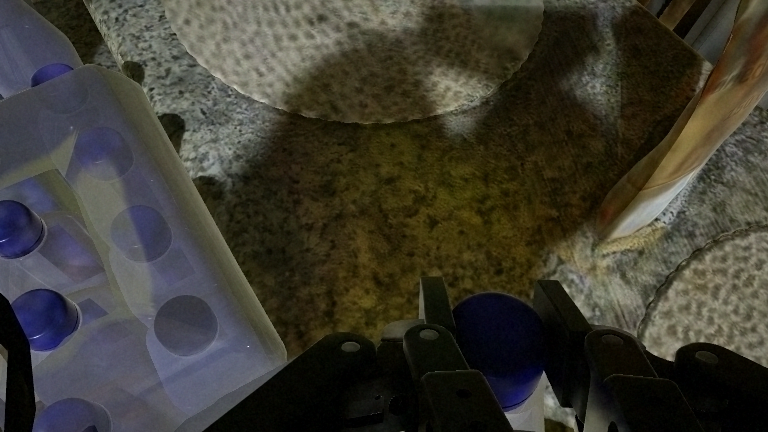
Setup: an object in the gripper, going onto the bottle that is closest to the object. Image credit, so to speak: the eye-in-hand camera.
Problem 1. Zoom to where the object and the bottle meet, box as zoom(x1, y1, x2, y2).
zoom(370, 222, 580, 432)
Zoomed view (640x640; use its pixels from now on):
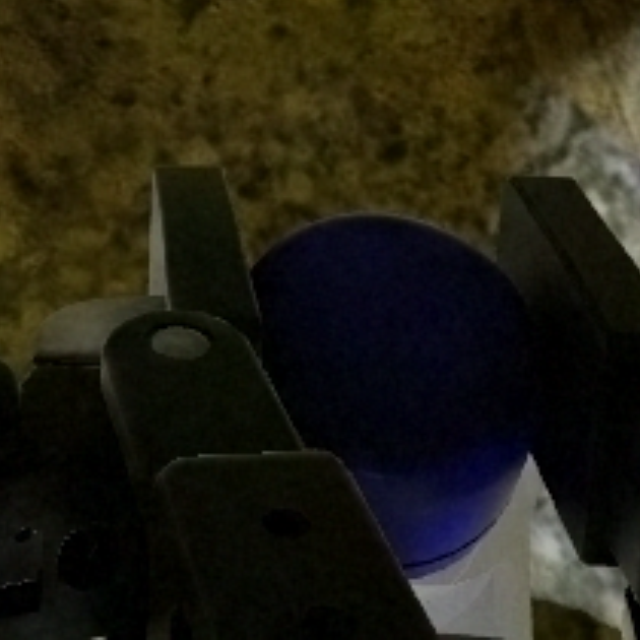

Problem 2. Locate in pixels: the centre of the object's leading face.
(360, 432)

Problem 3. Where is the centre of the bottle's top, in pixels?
(416, 453)

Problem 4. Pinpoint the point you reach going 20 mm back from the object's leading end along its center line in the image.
(390, 335)

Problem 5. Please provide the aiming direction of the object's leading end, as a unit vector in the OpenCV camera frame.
[0.01, 0.67, 0.75]

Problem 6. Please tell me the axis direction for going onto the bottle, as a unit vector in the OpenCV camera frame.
[-0.09, 0.48, 0.87]

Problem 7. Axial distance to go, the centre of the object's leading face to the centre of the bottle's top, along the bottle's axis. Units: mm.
5.1 mm

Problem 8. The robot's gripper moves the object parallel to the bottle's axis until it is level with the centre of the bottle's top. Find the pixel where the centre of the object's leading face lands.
(347, 443)

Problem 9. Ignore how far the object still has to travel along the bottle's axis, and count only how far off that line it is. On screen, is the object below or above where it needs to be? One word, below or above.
above

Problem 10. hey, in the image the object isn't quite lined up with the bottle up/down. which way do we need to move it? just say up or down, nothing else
down

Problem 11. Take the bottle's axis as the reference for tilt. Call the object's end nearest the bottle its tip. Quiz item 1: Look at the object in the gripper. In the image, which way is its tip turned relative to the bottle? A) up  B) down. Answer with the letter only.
B

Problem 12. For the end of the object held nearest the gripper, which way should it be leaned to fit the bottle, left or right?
right

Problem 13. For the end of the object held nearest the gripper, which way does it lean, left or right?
left
